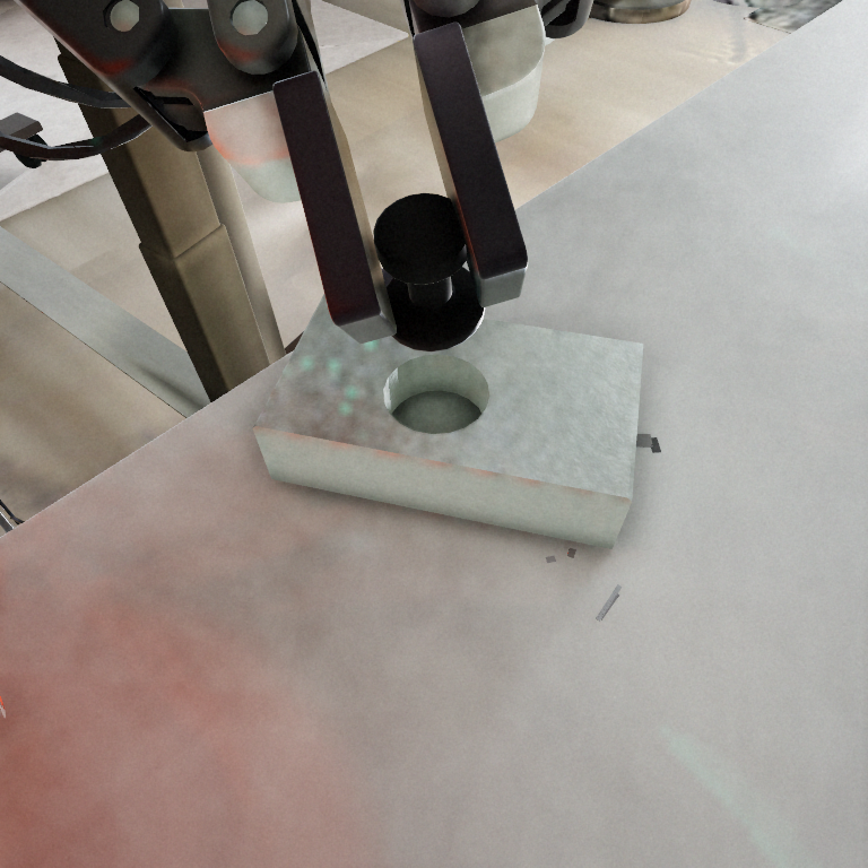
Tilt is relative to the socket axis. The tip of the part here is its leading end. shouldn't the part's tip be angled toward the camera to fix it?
yes

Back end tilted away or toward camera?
toward

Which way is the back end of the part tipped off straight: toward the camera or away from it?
The back end is tipped toward the camera.

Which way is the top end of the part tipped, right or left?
It's tipped left.

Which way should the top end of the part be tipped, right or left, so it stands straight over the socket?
It should be tipped right.

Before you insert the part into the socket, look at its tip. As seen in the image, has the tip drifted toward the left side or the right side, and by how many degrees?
The right side, 5 degrees
